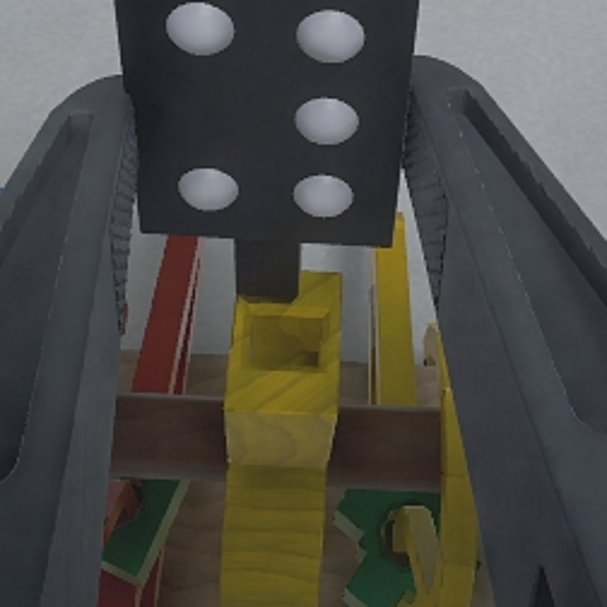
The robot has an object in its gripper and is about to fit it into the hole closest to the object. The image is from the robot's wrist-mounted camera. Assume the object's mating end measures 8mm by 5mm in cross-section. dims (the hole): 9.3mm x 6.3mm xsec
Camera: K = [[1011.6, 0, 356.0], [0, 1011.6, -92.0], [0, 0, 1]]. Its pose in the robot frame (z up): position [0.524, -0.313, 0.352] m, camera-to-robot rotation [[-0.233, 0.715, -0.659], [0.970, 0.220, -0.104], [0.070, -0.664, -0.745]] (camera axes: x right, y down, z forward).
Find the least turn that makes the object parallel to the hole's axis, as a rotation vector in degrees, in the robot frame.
[-4, 13, 0]
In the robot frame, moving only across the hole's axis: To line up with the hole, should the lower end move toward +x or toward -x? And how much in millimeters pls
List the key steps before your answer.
Move to the right ≈ 2.4 mm, along [-0.25, 0.97, 0.00]
Move away from the viewer ≈ -4.8 mm, along [-0.97, -0.25, 0.00]
x: 2.4 × -0.25 + -4.8 × -0.97 = 4.1 mm
Answer: 4.1 mm +x
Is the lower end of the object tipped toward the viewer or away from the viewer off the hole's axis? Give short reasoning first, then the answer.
If it were straight, the object would be seen about 21° from end-on
It's seen about 34° from end-on
Its rear end leans 34 - 21 = 13° away from the viewer, so its lower end points toward the viewer
Answer: toward
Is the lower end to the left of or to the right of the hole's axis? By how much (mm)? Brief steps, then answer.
Lower end at [268, 293], hole at [286, 337]
Gap along the axis ≈ 2.4 mm
Pushed straight in, it lands at [268, 300]
Its miss has a component of 18.4 px to the left
Scale that way ≈ 7.72 px/mm
Offset = 18.4 / 7.72 = 2.4 mm
Answer: 2.4 mm left
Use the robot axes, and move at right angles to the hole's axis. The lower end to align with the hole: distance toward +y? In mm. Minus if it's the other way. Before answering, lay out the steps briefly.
Move to the right ≈ 2.4 mm, along [-0.25, 0.97, 0.00]
Move away from the viewer ≈ -4.8 mm, along [-0.97, -0.25, 0.00]
y: 2.4 × 0.97 + -4.8 × -0.25 = 3.5 mm
Answer: 3.5
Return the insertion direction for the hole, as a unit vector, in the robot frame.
[0.00, 0.00, -1.00]
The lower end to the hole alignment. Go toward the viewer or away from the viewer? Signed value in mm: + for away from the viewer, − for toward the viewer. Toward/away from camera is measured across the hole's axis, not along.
-4.8
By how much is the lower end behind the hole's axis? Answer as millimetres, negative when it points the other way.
4.8
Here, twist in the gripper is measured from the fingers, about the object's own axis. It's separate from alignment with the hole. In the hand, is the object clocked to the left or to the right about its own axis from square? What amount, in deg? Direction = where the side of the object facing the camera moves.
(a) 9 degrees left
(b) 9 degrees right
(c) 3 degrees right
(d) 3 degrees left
a
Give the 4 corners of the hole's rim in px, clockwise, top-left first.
[249, 307], [326, 312], [323, 368], [243, 364]
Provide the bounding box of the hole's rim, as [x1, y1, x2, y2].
[243, 307, 326, 368]
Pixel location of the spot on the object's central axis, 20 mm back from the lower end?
[269, 190]
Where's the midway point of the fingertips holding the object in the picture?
[267, 108]
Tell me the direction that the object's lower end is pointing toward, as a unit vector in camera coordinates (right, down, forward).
[-0.05, 0.82, 0.57]
